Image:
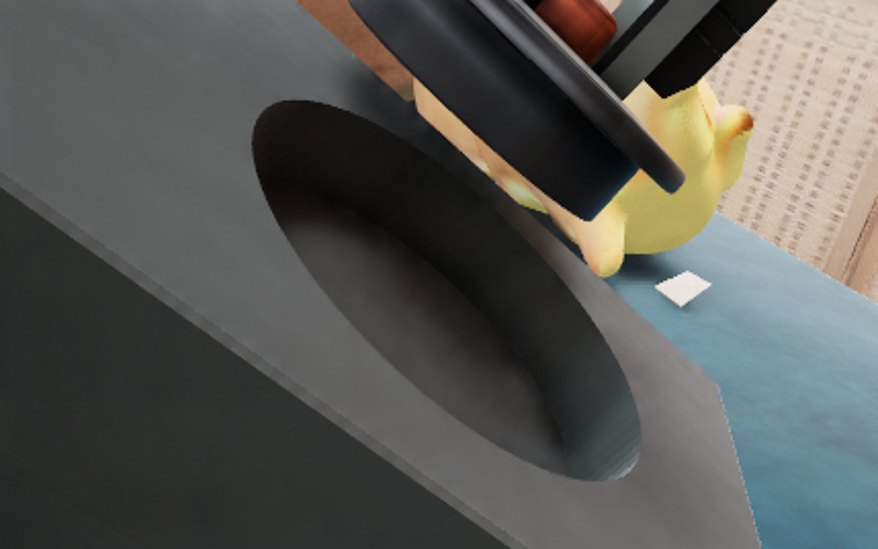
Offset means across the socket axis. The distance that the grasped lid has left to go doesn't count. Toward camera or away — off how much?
31 mm away from the camera.
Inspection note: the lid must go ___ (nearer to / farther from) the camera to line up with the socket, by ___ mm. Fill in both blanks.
Nearer to, 31 mm
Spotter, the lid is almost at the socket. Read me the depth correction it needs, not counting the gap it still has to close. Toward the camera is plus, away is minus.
+31 mm
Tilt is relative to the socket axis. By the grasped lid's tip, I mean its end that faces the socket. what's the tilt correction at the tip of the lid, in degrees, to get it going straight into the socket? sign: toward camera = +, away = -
-9°
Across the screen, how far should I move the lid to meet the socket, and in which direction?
16 mm to the right
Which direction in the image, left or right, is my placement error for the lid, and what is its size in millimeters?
Left, 16 mm
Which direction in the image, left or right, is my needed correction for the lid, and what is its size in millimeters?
Right, 16 mm
